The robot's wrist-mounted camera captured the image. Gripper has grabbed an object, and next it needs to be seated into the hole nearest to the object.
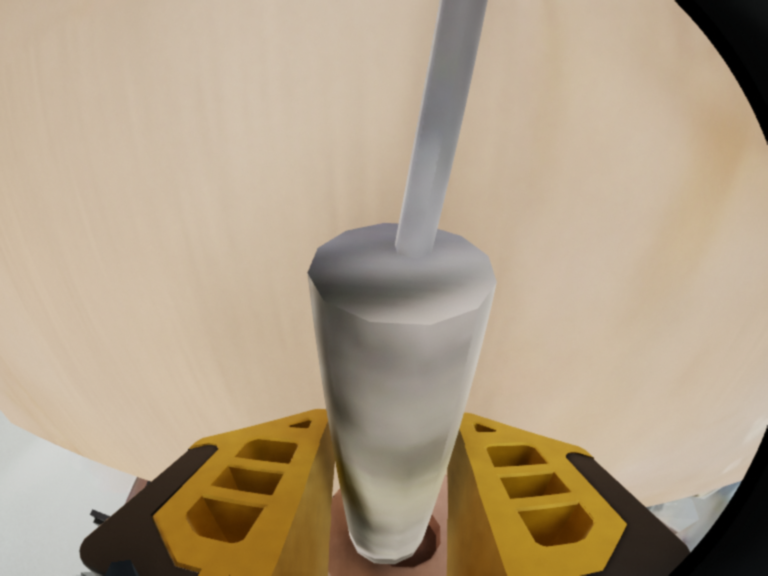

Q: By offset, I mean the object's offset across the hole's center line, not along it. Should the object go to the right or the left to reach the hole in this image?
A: The right
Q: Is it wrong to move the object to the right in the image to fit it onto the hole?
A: No
